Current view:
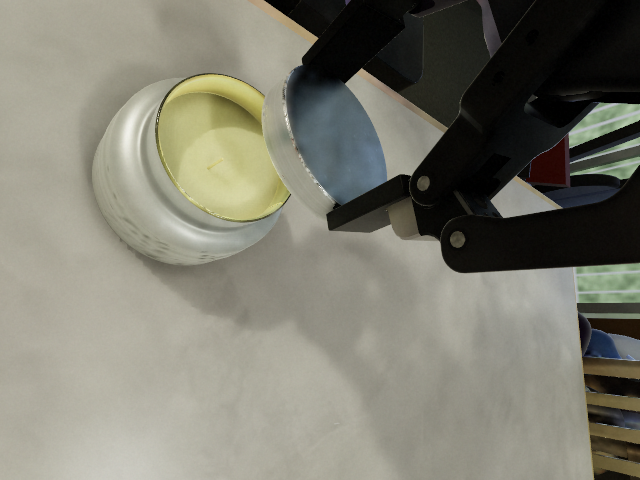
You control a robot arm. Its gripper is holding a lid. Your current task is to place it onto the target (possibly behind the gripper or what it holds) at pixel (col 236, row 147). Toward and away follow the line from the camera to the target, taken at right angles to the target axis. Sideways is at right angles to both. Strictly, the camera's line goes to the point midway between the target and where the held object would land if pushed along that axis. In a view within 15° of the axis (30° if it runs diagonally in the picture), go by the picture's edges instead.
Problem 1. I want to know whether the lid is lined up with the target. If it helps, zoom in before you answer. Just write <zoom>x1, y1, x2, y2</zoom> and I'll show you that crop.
<zoom>50, 0, 420, 370</zoom>
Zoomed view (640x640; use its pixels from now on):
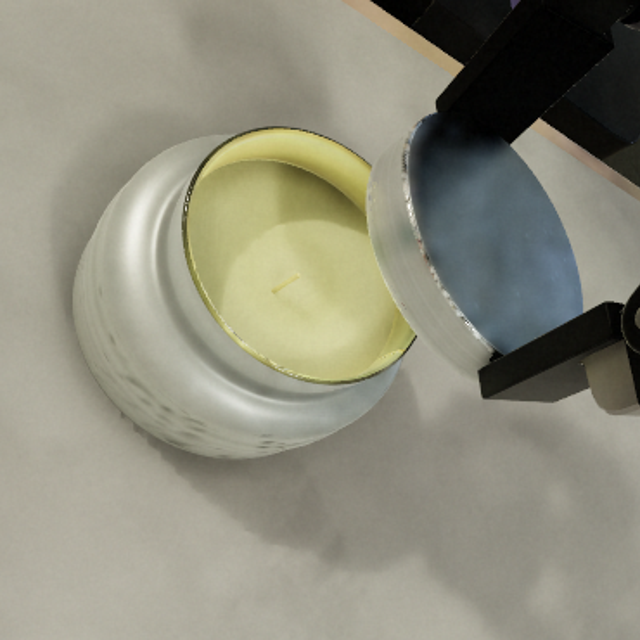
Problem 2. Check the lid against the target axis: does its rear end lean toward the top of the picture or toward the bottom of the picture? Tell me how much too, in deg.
Up, 1°
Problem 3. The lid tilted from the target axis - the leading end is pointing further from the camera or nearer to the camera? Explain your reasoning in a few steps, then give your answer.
Leading end at (468, 263)
10 mm back along its center line: (499, 245)
If it were straight, that would be at (495, 249)
The difference has a component of 6.5 px further from the camera
At about 2.95 px/mm, that's 6.5 / 2.95 = 2.2 mm
Its rear end leans asin(2.2 / 10) = 13° that way, so its leading end points nearer to the camera
Answer: Nearer
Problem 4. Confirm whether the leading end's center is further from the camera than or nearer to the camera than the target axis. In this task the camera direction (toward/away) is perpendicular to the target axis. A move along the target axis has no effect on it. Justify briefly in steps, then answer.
Leading end at (468, 263), target at (322, 254)
Gap along the axis ≈ 11.0 mm
Pushed straight on, it lands at (441, 277)
Its miss has a component of 89.2 px further from the camera
Scale that way ≈ 3.27 px/mm
Offset = 89.2 / 3.27 = 27.3 mm
Answer: Further
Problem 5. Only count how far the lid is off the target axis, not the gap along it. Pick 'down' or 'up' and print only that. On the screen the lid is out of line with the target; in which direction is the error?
down
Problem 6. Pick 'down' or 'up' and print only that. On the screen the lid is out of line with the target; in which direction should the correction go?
up
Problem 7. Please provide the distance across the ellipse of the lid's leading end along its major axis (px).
272 px
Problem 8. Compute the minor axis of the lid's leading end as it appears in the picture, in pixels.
146 px
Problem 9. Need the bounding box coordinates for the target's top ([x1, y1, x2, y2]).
[182, 126, 430, 383]
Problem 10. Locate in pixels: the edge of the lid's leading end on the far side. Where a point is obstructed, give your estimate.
(518, 226)
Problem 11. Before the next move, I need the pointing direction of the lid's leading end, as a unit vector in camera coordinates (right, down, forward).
[-0.74, 0.27, 0.62]
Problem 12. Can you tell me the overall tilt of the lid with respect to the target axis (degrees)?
13°
